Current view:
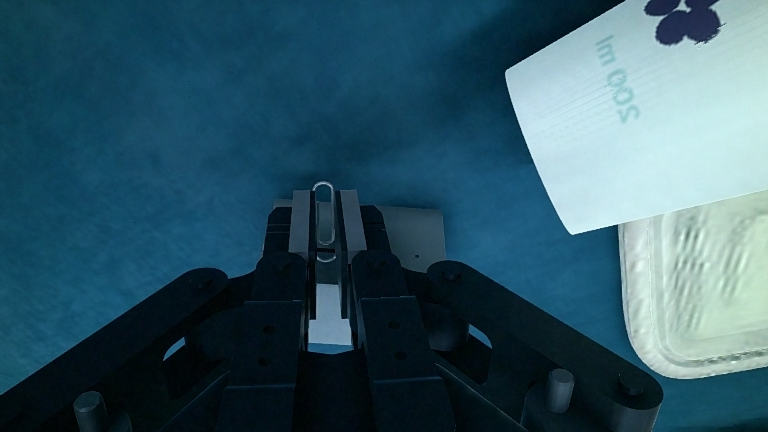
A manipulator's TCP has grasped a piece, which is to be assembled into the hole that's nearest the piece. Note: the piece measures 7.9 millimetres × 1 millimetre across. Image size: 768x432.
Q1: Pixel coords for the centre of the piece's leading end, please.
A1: (326, 261)
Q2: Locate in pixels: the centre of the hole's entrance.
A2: (326, 250)
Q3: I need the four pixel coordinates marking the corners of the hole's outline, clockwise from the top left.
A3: (313, 247), (339, 249), (339, 253), (312, 251)
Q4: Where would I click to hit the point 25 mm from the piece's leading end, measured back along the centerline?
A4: (324, 192)
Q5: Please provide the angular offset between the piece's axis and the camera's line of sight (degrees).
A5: 59°
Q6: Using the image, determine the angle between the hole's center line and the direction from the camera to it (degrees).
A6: 48°
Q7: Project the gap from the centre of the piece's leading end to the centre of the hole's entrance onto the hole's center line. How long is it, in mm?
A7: 2 mm
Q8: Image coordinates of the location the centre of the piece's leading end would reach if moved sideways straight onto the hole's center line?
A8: (326, 245)
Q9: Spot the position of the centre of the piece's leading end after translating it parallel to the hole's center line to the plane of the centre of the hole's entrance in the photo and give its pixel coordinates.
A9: (326, 266)
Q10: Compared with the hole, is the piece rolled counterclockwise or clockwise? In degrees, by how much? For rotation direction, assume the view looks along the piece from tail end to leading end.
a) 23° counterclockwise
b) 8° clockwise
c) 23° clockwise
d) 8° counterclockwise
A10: d
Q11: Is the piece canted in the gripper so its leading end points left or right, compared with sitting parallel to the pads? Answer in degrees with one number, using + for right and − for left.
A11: 0
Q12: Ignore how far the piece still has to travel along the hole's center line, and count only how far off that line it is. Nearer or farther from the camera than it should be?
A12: nearer
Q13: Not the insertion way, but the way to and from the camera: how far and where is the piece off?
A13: 8 mm too close to the camera
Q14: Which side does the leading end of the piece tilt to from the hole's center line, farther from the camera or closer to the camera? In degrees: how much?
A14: Closer, 12°
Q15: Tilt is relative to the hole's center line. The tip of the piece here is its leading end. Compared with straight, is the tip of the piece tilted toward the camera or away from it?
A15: The tip is tilted 12° toward the camera.
